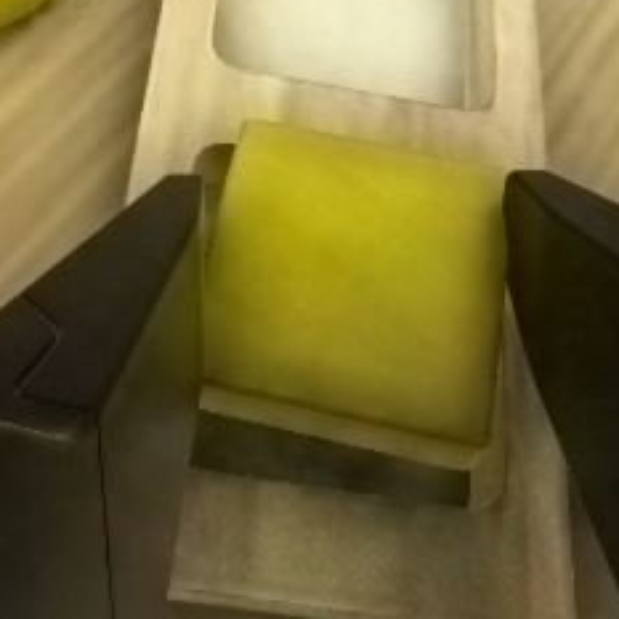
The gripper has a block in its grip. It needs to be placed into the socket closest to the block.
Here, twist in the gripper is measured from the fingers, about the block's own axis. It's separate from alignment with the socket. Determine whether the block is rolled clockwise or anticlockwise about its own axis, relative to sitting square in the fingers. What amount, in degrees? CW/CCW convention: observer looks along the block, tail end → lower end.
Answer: 14° clockwise
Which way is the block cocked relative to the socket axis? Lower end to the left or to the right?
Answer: Right
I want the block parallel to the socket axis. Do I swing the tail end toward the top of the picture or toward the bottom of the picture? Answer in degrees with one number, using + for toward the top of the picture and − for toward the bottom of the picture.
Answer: -2
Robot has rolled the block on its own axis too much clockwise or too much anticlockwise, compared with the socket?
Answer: clockwise
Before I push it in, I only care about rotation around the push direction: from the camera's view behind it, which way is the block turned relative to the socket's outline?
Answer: Clockwise
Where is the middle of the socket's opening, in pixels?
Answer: (340, 311)
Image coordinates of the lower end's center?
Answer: (346, 302)
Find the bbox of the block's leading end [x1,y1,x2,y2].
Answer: [176, 158, 498, 476]
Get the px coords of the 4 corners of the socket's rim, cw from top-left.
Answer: (195, 137), (499, 189), (509, 515), (145, 461)
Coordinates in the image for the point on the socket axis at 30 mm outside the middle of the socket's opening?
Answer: (417, 204)
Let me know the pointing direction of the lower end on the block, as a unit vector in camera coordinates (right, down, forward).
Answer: [-0.01, 0.55, 0.83]
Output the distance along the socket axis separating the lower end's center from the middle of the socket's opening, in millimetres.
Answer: 3.1
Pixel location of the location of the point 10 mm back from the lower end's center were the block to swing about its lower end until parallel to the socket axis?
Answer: (369, 271)
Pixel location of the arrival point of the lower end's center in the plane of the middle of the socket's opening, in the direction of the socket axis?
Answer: (340, 311)
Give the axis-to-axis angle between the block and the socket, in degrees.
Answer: 9
